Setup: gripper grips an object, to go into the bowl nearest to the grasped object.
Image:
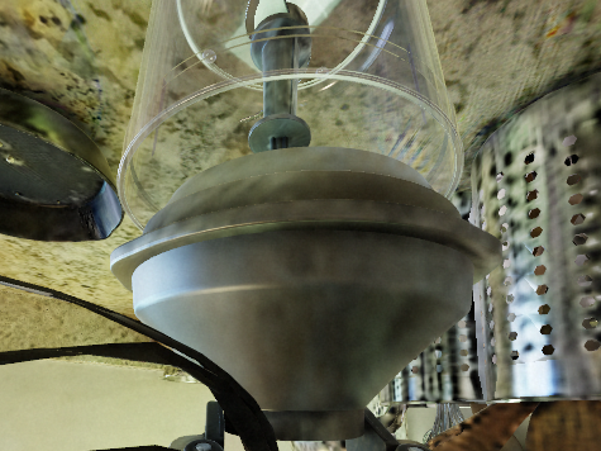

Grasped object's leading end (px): (294, 221)
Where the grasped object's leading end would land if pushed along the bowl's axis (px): (294, 201)
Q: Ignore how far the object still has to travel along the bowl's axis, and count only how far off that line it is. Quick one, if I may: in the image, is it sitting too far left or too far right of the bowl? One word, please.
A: right
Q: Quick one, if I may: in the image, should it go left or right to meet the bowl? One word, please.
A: left
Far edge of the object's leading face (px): (292, 261)
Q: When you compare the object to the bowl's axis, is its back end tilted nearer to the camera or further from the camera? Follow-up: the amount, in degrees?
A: Further, 5.4 degrees
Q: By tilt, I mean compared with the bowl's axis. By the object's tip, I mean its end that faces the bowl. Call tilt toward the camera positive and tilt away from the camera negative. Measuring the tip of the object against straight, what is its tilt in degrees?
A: +5.4°
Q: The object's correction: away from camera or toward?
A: Away from the camera.
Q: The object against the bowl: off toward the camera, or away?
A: toward the camera
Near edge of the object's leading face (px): (296, 144)
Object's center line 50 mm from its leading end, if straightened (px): (294, 341)
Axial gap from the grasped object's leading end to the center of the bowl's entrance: 8.9 mm
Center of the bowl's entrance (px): (281, 210)
